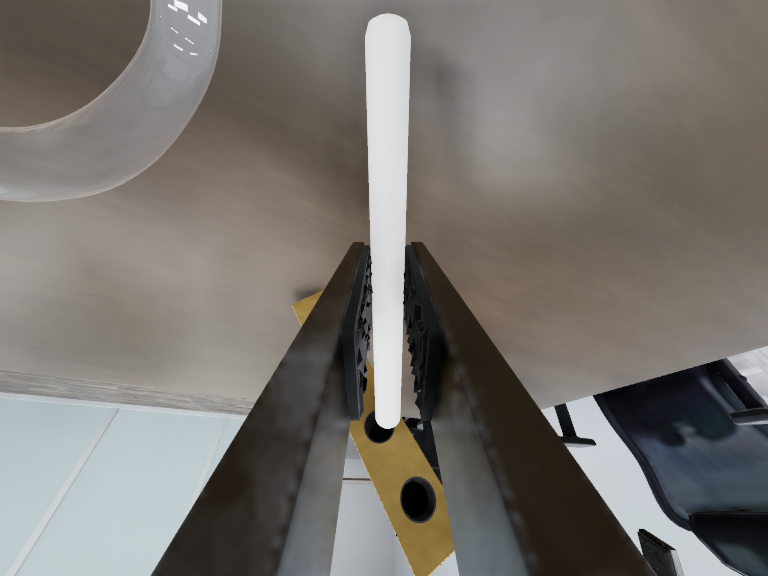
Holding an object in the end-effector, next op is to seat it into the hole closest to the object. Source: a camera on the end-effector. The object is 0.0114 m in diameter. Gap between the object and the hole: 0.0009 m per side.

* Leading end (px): [387, 418]
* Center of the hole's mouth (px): [379, 425]
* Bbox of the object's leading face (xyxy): [375, 407, 400, 429]
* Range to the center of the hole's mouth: 13.5 cm
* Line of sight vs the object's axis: 37°
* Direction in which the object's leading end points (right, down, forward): [0.01, 0.90, 0.43]

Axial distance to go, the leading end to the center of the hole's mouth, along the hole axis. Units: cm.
Hard to tell from nearly end-on: probably 0.30 to 1.70 cm. A side view would settle it.
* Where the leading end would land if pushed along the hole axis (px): [388, 420]
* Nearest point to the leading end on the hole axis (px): [378, 423]

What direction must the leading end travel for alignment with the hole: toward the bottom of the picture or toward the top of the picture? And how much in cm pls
0.22 cm down

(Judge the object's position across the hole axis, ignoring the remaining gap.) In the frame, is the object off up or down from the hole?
up

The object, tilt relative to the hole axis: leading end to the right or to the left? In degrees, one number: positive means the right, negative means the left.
-1

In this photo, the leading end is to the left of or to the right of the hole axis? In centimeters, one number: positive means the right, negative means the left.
0.41

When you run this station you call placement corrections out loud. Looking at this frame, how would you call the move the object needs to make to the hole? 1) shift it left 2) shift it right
1

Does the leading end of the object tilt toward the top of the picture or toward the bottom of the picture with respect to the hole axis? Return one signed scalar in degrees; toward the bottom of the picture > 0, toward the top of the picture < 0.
25

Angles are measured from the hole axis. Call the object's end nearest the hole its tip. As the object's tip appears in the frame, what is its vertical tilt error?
Tip tilted down
